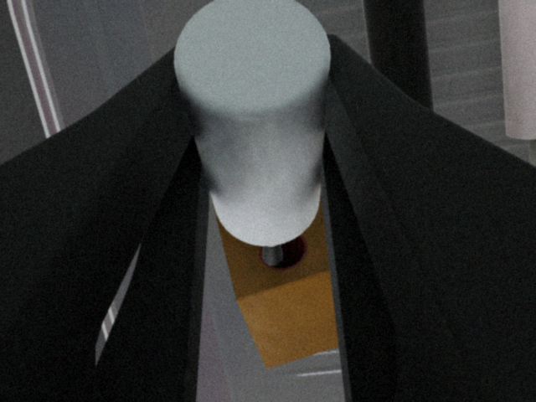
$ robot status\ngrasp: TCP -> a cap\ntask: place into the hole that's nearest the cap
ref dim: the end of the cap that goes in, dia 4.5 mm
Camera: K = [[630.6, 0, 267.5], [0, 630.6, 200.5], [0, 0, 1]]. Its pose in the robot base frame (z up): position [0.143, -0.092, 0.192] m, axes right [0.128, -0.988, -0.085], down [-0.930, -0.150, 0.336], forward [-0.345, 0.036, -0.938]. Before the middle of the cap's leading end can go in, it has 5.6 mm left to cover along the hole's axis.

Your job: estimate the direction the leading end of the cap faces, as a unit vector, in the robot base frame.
[-0.70, -0.07, -0.71]
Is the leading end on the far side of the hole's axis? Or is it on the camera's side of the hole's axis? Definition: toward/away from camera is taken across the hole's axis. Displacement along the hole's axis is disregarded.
camera's side
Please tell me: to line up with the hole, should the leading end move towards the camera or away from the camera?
away
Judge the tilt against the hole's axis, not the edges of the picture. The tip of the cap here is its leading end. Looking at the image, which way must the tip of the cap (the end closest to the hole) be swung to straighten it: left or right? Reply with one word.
right
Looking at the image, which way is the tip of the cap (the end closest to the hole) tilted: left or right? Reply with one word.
left
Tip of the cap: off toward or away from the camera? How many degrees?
Away, 16°
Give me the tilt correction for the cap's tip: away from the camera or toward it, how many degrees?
Toward the camera, 16°
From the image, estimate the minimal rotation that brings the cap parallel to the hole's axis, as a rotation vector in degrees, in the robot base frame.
[-8, 13, 7]
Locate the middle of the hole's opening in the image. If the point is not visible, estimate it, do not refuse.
(283, 249)
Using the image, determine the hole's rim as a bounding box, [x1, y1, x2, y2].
[261, 231, 304, 268]
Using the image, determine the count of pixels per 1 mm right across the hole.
4.3
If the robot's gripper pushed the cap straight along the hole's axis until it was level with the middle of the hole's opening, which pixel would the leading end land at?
(277, 270)
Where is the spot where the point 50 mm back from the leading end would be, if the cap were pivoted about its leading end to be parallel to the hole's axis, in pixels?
(217, 83)
